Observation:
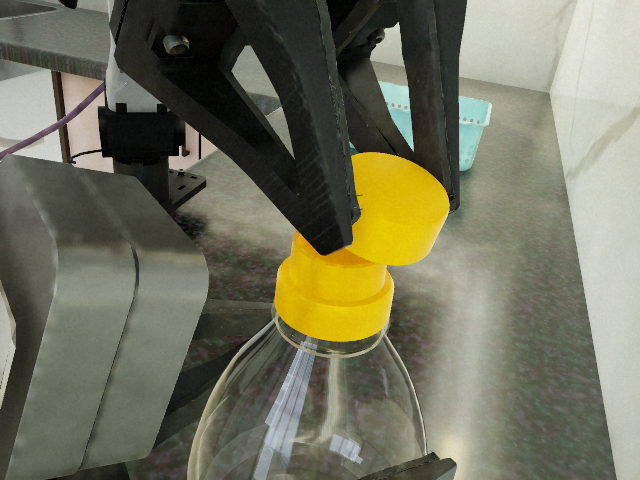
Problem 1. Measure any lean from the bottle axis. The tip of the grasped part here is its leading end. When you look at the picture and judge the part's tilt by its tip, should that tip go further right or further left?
The tip should go further right.
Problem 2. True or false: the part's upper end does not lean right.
false
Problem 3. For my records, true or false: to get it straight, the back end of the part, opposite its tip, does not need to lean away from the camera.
False
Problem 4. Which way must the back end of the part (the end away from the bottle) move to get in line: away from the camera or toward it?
Away from the camera
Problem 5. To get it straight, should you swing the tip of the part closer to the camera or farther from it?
closer
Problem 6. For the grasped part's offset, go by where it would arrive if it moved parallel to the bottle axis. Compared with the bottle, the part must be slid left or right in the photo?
Left
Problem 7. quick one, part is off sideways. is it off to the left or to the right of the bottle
to the right
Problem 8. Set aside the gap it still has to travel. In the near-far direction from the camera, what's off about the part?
It's too far from the camera.
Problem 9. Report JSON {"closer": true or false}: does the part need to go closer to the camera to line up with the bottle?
{"closer": true}
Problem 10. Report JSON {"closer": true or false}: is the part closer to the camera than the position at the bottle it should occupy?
{"closer": false}
